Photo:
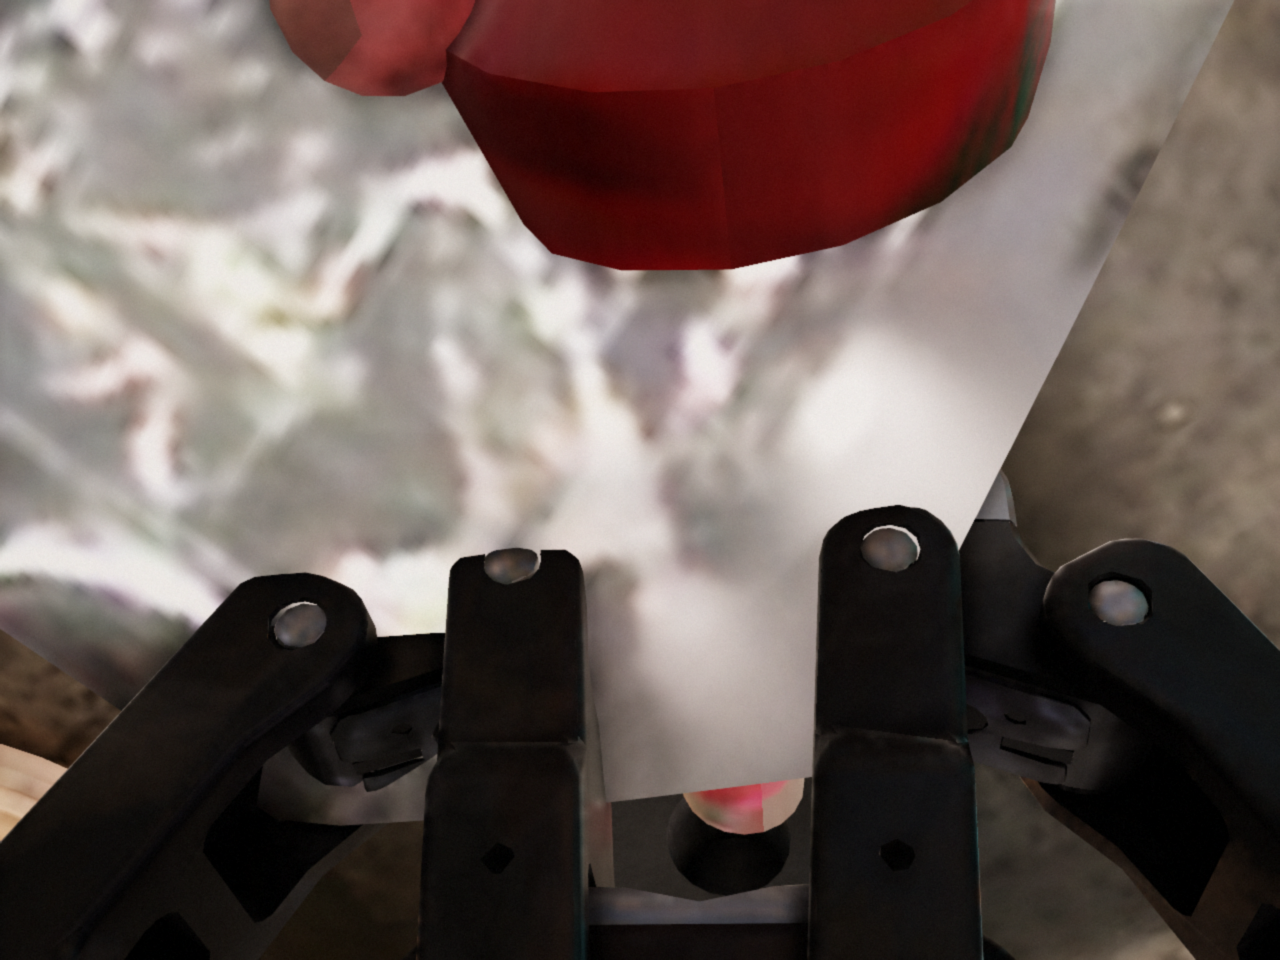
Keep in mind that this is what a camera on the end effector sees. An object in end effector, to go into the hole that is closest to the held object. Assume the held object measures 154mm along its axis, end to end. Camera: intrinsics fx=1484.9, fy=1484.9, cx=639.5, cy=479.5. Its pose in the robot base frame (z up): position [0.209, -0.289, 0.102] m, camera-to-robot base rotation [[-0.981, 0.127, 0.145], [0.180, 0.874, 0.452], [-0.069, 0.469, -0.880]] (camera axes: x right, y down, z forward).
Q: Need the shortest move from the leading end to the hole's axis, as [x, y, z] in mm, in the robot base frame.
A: [4.4, -3.6, -6.2]
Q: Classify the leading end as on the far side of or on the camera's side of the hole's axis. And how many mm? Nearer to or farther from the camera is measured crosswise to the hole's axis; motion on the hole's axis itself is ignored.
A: 7.5 mm to the camera's side
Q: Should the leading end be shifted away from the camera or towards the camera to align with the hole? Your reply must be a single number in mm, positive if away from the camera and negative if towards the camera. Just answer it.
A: 7.5
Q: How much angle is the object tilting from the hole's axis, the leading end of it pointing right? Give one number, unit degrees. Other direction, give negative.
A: -1
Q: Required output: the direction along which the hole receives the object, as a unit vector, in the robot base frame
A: [0.08, 0.89, -0.46]
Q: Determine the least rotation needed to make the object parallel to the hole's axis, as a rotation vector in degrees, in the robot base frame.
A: [-7, 1, 0]
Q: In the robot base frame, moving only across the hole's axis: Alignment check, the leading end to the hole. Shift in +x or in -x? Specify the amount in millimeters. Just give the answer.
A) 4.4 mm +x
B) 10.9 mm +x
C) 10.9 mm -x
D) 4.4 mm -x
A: A
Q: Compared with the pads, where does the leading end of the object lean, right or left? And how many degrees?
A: 1° right
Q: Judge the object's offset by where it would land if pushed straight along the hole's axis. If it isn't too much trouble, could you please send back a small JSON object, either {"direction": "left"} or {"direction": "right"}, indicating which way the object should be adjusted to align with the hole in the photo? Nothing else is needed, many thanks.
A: {"direction": "left"}
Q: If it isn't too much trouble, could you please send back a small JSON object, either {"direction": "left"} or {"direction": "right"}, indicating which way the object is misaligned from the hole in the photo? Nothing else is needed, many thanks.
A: {"direction": "right"}
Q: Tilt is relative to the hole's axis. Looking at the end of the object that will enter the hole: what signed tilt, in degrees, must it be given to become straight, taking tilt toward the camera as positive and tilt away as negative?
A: -7°
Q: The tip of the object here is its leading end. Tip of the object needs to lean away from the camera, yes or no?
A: Yes
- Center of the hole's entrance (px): [728, 836]
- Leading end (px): [742, 780]
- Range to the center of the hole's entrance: 27.7 cm
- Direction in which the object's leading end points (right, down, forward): [0.10, 0.67, 0.74]
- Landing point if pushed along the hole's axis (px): [754, 873]
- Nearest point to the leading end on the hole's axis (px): [712, 740]
